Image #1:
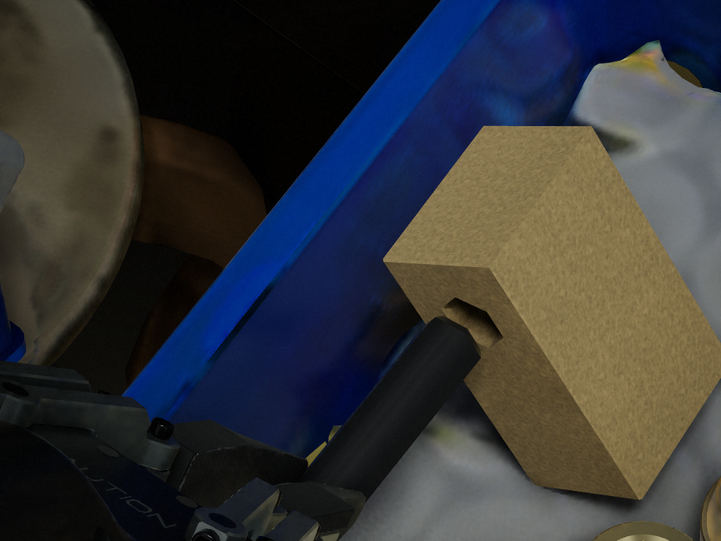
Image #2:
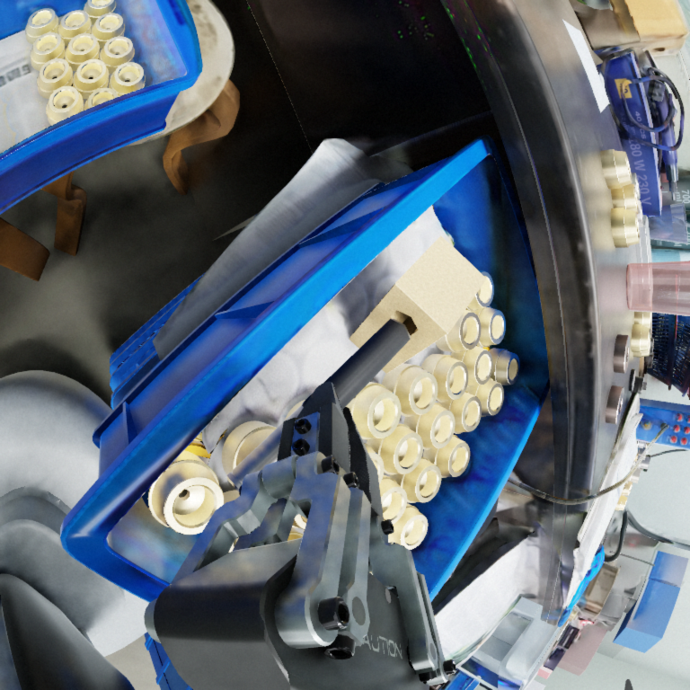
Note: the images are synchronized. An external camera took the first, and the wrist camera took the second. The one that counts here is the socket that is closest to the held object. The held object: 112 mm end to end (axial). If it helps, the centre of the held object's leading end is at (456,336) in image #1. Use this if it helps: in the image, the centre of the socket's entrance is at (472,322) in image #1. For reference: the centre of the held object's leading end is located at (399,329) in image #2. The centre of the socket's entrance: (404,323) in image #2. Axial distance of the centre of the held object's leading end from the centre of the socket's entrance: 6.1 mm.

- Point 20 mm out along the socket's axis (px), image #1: (429,382)
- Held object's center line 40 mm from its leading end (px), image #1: (360,455)
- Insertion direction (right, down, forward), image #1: [0.53, -0.70, 0.47]
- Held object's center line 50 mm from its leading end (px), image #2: (334,394)
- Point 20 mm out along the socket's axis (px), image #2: (382,348)
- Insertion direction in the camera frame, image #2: [0.62, -0.67, 0.41]
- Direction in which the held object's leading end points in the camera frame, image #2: [0.66, -0.62, 0.42]
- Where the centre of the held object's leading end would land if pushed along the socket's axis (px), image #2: (405,322)
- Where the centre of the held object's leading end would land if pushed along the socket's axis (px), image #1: (469,318)

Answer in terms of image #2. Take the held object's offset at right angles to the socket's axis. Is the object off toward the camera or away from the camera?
toward the camera

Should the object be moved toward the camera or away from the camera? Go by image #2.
away from the camera

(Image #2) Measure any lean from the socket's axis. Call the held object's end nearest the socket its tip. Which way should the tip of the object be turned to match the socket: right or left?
Left

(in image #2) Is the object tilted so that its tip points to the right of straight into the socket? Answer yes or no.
yes

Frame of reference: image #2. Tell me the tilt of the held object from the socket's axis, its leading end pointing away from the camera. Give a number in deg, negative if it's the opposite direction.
0.9

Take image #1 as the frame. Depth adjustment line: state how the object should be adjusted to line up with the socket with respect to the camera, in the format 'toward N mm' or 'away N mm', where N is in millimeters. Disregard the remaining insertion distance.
away 1 mm

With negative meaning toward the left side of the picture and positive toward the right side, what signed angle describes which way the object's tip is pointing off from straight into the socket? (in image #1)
+2.8°

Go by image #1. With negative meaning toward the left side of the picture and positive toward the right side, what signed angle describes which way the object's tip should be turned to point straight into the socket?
-2.8°
